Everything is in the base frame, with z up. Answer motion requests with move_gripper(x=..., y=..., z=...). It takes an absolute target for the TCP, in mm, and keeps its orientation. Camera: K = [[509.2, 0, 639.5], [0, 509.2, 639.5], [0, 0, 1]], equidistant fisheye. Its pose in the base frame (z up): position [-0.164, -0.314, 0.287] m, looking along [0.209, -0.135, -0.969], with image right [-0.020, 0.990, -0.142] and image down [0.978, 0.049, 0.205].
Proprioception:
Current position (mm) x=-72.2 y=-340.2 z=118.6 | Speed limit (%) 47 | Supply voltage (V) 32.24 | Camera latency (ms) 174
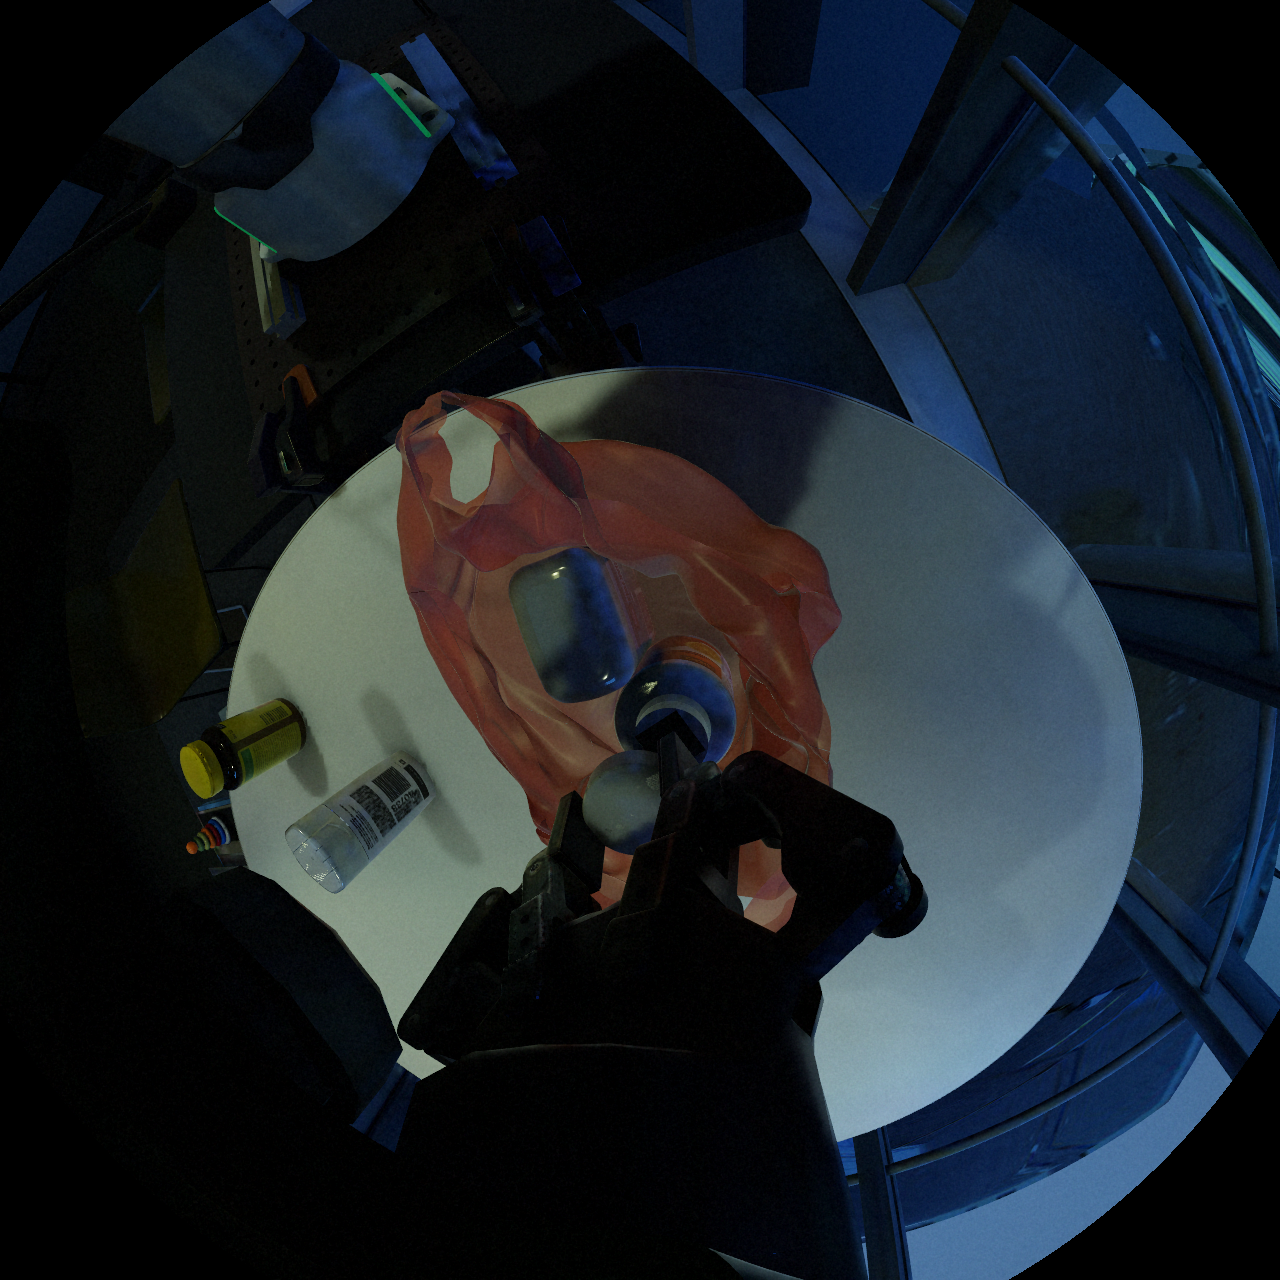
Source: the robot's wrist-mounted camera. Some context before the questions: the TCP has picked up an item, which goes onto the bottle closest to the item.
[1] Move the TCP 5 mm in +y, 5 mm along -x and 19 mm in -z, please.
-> move_gripper(x=-77.2, y=-335.2, z=99.6)
